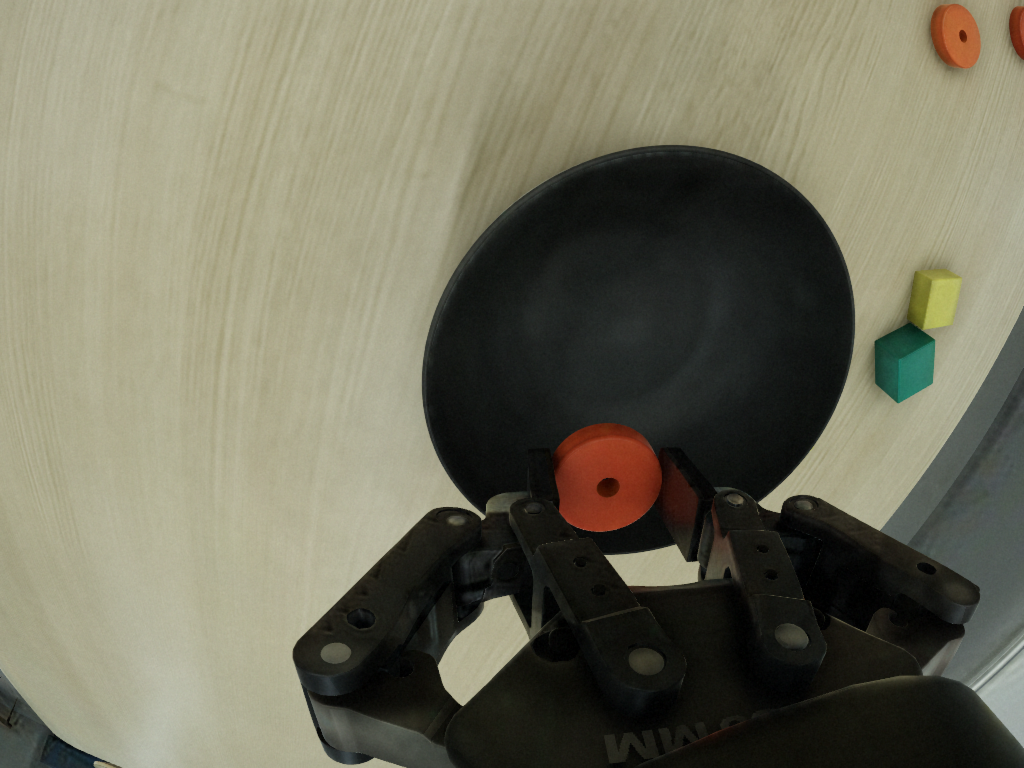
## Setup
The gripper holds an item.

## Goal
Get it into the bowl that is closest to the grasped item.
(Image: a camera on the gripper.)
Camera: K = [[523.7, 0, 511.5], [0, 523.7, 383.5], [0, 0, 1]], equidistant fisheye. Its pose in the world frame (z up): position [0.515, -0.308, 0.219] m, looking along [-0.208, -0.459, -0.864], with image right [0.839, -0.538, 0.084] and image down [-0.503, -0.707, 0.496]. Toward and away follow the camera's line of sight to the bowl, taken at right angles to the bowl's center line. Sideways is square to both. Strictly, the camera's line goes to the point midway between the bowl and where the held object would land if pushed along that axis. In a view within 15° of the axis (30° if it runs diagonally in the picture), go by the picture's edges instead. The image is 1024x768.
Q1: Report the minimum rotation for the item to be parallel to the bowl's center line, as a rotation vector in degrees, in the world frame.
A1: [8, -1, 0]

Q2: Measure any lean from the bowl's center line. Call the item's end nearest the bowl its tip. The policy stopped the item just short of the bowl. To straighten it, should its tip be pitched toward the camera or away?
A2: Its tip should be pitched toward the camera.

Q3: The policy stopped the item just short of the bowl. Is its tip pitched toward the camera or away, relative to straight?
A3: Its tip is pitched away from the camera.

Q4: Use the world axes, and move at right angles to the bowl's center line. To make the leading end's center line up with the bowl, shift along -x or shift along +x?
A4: +x

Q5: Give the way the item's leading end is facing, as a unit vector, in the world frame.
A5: [-0.02, -0.15, -0.99]

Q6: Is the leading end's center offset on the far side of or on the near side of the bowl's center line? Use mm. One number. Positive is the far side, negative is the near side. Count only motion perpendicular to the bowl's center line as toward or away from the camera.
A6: 2.6
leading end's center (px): (601, 470)
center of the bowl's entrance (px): (665, 392)
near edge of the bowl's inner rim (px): (565, 177)
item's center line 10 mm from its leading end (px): (607, 487)
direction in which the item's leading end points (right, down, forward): [-0.02, -0.38, 0.93]
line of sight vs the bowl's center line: 37°
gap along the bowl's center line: 20.1 mm
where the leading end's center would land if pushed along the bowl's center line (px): (589, 436)
